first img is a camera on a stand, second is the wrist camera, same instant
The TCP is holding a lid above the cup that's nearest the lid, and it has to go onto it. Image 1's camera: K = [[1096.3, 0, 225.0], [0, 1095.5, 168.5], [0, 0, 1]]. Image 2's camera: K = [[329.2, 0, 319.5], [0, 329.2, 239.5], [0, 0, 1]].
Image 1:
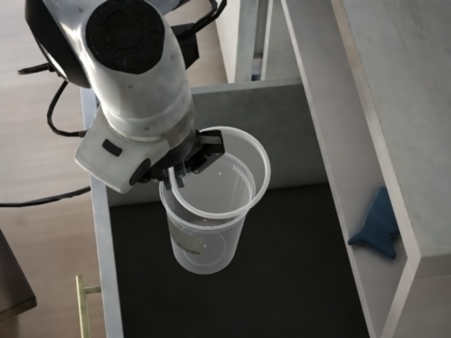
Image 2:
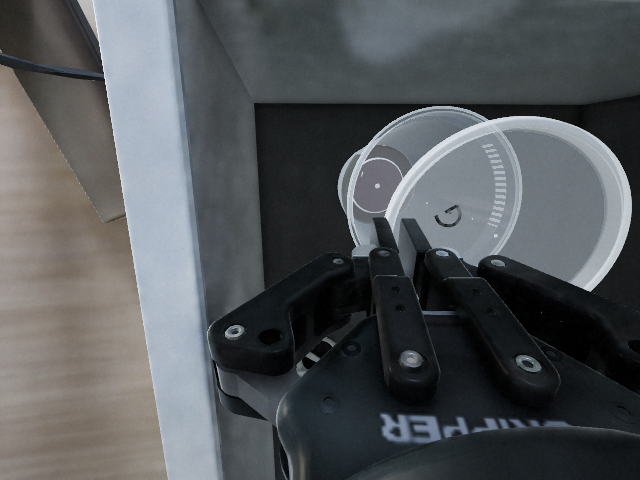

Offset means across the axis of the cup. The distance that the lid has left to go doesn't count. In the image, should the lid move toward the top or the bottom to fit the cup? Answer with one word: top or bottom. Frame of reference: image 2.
top
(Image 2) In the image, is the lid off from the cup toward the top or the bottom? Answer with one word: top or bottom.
bottom
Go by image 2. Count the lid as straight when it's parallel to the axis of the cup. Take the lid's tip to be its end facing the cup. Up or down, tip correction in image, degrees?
Down 12°
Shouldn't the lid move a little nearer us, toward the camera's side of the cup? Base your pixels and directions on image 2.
Yes
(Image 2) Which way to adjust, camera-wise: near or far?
Near.
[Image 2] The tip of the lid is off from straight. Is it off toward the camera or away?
away
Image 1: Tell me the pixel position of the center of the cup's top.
x=207, y=187
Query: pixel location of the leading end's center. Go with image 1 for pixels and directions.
x=219, y=173
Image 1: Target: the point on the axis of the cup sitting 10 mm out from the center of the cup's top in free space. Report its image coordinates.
x=207, y=183
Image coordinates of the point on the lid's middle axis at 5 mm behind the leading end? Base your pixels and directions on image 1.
x=219, y=171
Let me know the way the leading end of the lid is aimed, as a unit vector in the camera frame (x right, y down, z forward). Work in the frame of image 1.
[0.08, 0.42, 0.91]
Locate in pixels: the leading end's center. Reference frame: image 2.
x=495, y=234
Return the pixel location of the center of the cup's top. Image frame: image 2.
x=437, y=203
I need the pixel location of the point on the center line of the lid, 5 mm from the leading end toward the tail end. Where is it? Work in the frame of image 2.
x=499, y=238
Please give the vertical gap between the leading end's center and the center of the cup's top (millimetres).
43.5 mm
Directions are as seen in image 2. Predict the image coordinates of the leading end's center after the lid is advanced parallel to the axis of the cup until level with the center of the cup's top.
x=453, y=219
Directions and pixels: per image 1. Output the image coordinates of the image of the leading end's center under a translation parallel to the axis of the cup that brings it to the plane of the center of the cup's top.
x=218, y=194
